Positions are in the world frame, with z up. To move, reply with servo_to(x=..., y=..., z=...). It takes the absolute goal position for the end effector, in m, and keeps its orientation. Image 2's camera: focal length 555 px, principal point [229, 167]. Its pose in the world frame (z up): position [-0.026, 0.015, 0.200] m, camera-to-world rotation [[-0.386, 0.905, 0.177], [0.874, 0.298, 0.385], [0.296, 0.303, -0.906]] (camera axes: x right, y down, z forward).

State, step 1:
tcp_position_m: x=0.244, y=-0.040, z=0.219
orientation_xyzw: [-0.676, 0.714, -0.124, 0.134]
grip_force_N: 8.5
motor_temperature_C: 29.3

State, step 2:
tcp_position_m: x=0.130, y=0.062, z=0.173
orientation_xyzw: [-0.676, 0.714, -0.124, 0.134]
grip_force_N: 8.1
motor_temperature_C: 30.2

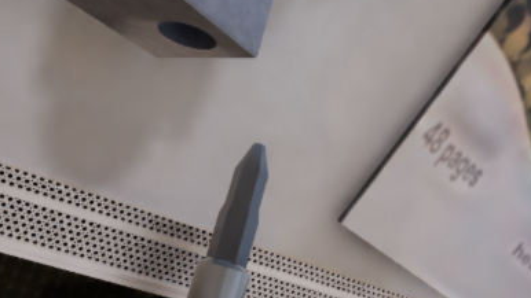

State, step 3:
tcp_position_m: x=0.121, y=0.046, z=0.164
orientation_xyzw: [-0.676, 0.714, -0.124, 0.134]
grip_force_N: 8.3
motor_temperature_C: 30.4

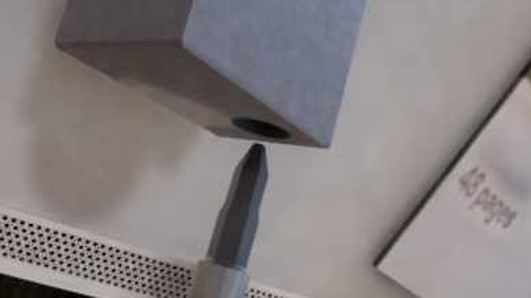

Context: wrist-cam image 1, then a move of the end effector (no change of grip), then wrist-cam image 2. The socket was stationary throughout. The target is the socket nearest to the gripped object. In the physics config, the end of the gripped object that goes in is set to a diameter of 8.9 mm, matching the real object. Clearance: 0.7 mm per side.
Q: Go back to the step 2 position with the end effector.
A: servo_to(x=0.130, y=0.062, z=0.173)
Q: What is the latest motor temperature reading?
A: 30.4 C
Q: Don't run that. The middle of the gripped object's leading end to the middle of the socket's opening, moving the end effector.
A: servo_to(x=0.118, y=0.045, z=0.165)
